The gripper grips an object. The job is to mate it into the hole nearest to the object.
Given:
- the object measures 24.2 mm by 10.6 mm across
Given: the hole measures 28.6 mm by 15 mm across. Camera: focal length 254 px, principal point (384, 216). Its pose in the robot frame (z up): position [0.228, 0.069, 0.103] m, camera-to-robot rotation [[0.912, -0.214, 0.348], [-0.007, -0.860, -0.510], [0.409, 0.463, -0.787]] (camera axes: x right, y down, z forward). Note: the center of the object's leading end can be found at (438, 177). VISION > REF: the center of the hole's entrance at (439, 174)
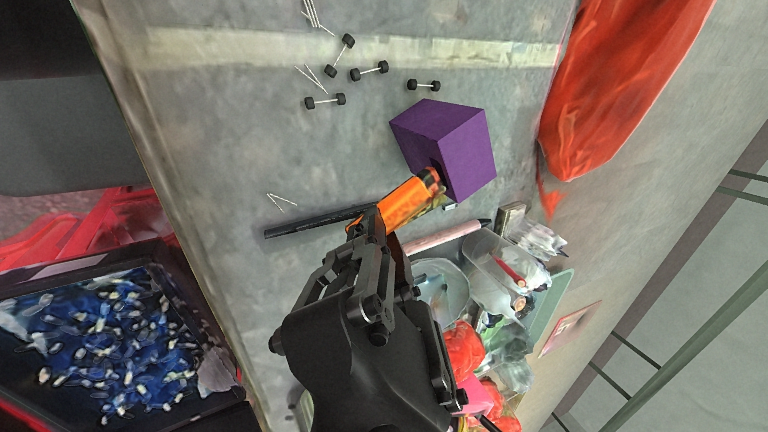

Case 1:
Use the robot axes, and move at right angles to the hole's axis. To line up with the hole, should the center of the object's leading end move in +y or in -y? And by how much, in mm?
0.9 mm +y
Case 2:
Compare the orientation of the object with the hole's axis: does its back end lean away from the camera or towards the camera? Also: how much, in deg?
2° away
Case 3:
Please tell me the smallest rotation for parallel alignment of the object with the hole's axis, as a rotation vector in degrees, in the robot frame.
[-1, 1, -3]
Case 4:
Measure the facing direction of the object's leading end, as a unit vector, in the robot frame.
[0.87, 0.49, 0.02]
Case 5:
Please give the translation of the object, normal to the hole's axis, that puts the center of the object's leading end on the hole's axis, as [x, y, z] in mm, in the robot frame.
[-0.5, 0.9, -1.7]
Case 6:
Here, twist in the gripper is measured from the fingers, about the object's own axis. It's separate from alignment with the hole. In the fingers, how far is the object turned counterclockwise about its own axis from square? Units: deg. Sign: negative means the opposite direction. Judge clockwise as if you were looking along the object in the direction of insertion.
9
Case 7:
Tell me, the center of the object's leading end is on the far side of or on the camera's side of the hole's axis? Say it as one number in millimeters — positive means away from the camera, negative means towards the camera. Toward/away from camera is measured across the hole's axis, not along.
-0.7
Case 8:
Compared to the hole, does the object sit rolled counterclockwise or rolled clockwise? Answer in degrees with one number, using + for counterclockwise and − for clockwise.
18
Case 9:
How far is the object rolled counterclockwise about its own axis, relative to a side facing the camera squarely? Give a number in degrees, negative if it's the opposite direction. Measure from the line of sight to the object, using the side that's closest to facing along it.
-20
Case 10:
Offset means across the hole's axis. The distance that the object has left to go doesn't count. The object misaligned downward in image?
Yes
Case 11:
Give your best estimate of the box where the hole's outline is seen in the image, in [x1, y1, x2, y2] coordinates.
[428, 157, 448, 189]
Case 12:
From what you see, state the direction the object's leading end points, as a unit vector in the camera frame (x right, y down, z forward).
[0.80, -0.60, 0.04]
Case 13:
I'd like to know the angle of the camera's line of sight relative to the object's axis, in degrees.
73
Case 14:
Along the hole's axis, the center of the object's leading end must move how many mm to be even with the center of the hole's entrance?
2.5 mm
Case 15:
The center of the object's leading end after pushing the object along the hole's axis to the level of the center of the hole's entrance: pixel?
(441, 175)
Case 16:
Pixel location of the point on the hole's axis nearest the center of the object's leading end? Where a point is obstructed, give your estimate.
(436, 175)
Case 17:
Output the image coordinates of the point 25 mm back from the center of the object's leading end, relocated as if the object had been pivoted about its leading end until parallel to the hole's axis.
(412, 195)
